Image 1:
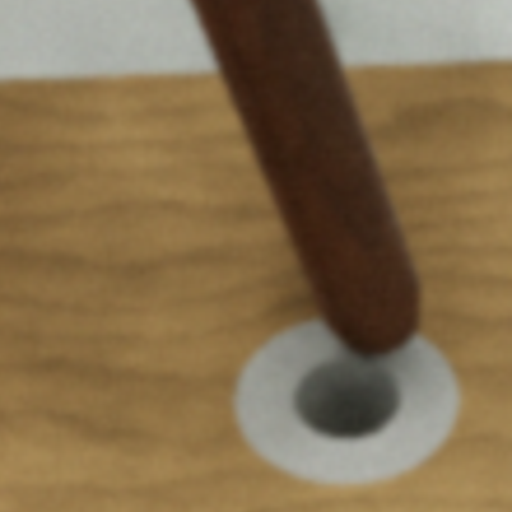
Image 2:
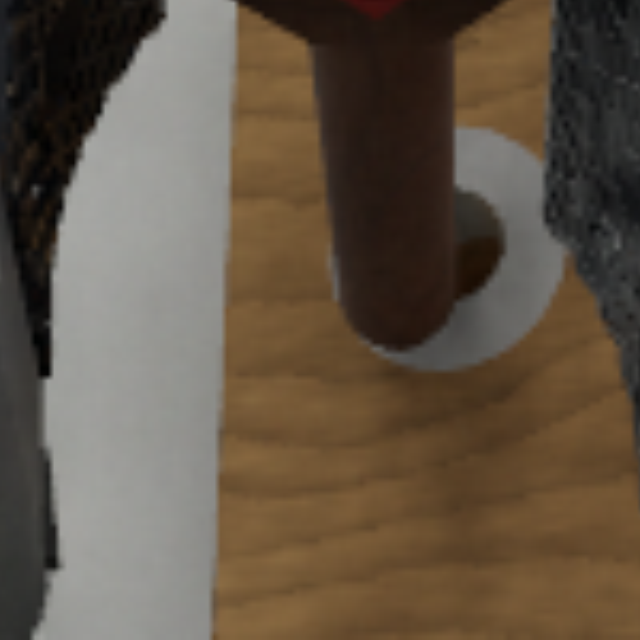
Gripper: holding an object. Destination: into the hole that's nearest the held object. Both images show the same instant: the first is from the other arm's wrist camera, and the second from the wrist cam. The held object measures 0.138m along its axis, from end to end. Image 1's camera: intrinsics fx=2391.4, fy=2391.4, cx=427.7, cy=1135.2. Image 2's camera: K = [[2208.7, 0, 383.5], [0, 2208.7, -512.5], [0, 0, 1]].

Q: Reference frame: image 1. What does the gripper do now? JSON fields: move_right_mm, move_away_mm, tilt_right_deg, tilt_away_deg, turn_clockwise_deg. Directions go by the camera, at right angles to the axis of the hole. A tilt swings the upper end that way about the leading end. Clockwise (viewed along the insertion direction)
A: {"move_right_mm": -4.0, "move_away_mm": -6.7, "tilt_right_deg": 15, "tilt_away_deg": 0, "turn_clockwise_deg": 0}
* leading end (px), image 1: [381, 326]
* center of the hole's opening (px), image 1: [347, 398]
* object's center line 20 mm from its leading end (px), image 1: [325, 182]
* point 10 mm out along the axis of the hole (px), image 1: [343, 328]
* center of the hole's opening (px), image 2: [447, 244]
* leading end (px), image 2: [398, 305]
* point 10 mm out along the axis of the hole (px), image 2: [418, 204]
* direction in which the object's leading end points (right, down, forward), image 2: [0.03, 0.65, 0.76]
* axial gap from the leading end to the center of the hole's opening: 3.4 mm
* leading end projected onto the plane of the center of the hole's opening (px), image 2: [408, 318]
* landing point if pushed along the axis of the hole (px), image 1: [382, 350]
